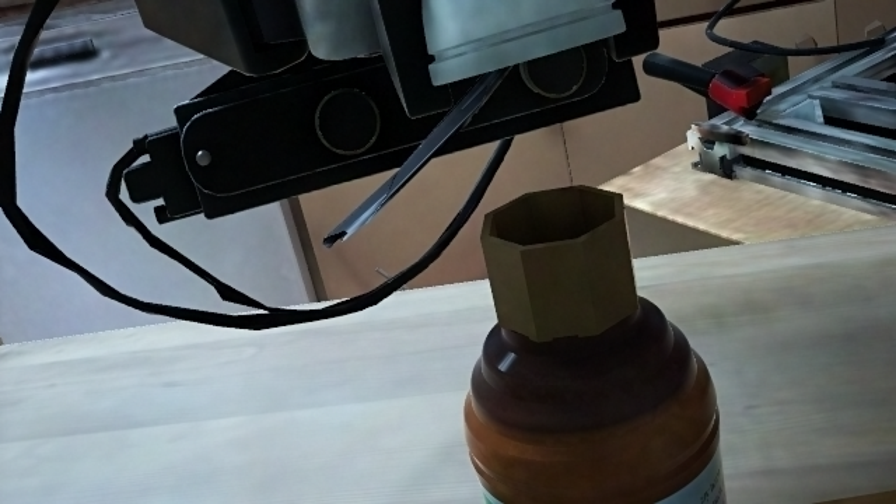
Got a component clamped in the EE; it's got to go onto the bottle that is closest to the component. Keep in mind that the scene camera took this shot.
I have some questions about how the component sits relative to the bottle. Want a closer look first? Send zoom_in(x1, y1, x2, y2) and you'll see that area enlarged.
zoom_in(410, 0, 780, 370)
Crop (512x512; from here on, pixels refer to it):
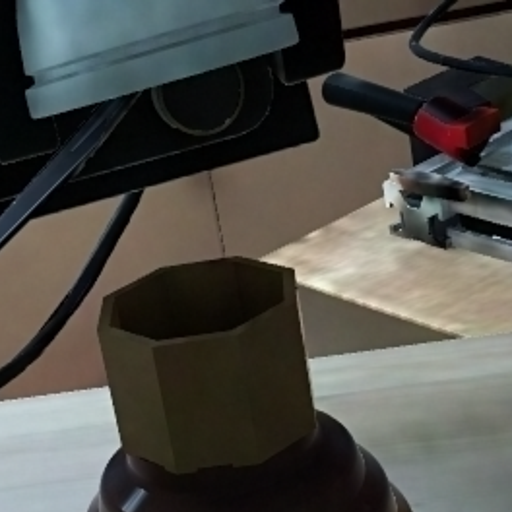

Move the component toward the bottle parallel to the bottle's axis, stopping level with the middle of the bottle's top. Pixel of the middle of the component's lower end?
(204, 303)

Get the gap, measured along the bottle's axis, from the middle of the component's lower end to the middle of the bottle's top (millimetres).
27 mm

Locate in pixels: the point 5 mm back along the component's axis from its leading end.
(152, 36)

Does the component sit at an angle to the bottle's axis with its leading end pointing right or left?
Right

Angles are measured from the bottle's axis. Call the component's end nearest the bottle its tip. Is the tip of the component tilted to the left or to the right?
The tip is tilted to the right.

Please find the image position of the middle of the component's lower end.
(164, 81)

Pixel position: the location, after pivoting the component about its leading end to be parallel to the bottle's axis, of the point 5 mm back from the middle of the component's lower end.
(156, 36)

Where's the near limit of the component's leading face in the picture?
(162, 84)

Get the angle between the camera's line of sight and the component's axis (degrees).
89.3 degrees

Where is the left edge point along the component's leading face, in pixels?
(31, 120)

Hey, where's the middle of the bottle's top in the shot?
(197, 299)

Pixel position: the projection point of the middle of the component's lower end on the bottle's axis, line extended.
(157, 78)

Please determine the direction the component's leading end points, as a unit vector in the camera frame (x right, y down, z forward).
[0.28, 0.95, 0.15]

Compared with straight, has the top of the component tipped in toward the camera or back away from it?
It has tipped 14.4 degrees back away from the camera.

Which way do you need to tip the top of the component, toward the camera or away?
toward

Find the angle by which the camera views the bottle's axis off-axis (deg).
67.0 degrees
